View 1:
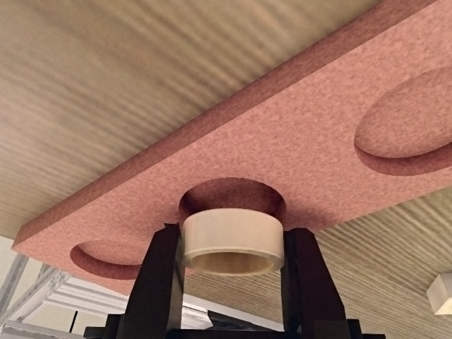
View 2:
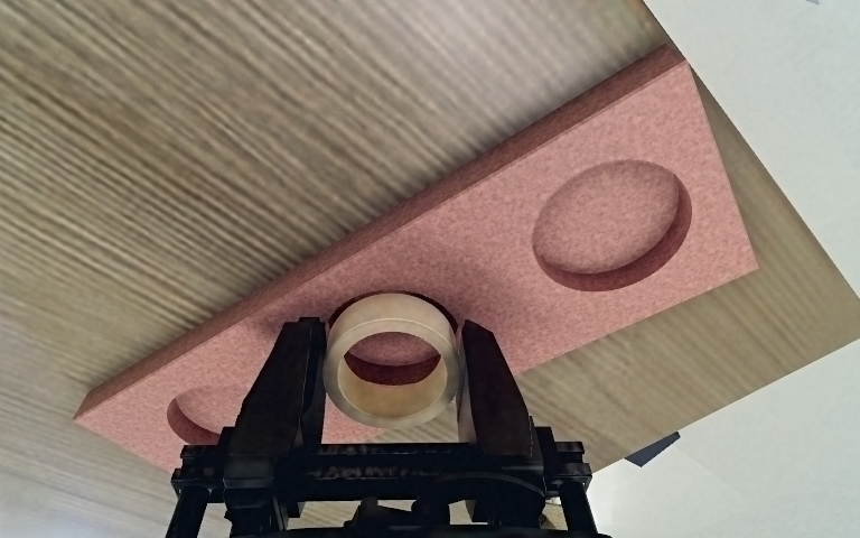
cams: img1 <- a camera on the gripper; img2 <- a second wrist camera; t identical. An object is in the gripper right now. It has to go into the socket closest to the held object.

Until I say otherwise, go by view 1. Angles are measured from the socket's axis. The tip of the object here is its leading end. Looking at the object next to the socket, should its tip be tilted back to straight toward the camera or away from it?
Its tip should be tilted back away from the camera.
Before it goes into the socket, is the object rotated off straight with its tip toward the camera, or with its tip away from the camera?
It's rotated with its tip toward the camera.
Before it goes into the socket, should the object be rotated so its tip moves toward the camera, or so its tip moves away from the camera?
It should be rotated so its tip moves away from the camera.
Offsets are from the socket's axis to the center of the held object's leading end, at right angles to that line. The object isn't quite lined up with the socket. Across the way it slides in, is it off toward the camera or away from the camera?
away
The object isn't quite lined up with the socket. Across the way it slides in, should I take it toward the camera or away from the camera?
toward
